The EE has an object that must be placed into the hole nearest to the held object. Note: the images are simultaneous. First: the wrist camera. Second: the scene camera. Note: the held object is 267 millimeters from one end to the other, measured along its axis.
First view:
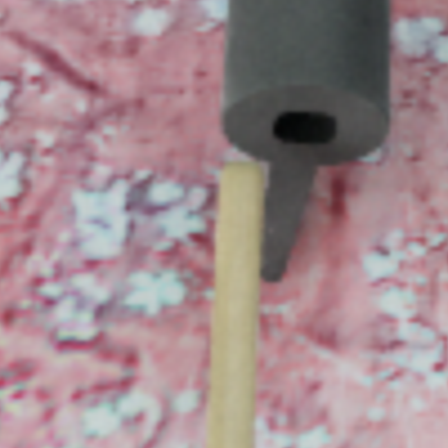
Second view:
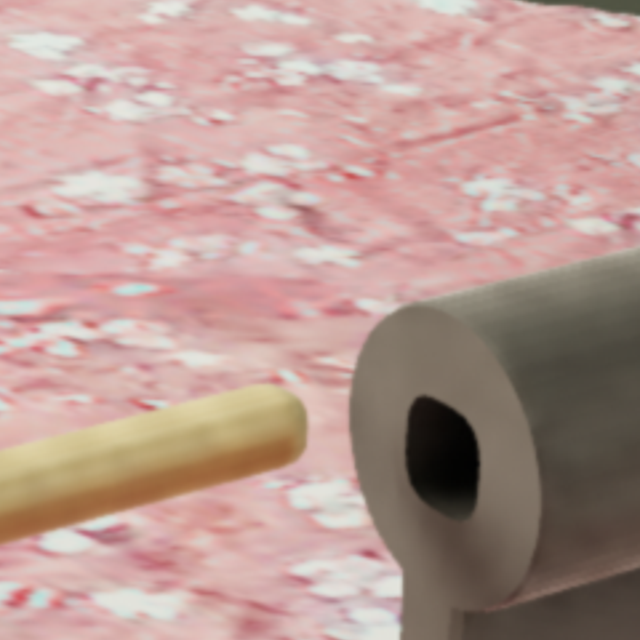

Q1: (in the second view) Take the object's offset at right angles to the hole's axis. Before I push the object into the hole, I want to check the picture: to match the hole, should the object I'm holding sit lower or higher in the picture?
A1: lower
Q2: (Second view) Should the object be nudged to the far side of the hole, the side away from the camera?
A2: No
